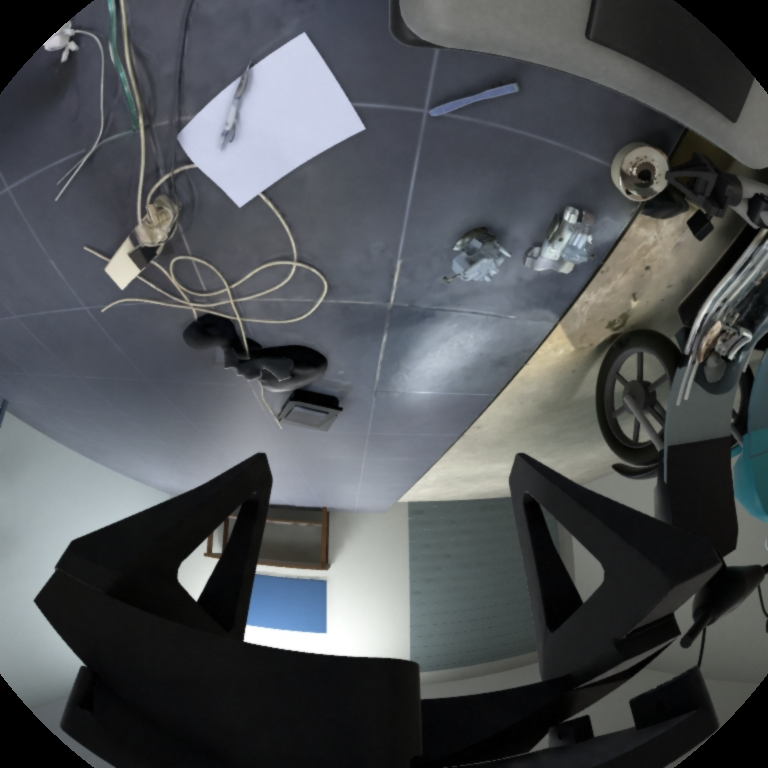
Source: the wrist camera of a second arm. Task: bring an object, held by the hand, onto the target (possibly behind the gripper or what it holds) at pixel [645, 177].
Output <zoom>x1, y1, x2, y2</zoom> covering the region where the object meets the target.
<zoom>580, 100, 710, 230</zoom>
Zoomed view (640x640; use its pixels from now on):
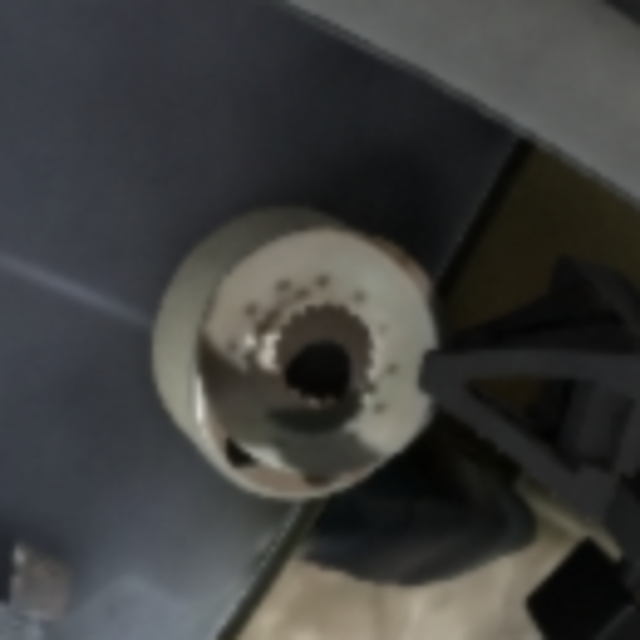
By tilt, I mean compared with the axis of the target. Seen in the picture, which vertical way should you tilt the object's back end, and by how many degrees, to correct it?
Up, 7°
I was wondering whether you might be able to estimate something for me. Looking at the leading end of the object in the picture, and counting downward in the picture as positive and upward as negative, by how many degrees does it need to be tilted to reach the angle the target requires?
+7°
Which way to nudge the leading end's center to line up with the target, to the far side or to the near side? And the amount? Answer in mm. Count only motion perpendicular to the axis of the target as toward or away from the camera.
Unclear from this view: probably between 29 mm to the far side and 39 mm to the far side. I'd look again from closer, or from another side.
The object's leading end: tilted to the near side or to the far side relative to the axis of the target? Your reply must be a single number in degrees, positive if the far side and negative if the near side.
+9
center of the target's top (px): (320, 380)
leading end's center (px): (325, 353)
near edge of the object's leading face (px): (233, 263)
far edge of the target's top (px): (394, 454)
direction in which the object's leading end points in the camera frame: [0.18, -0.90, 0.40]
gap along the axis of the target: 26 mm
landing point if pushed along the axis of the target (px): (282, 313)
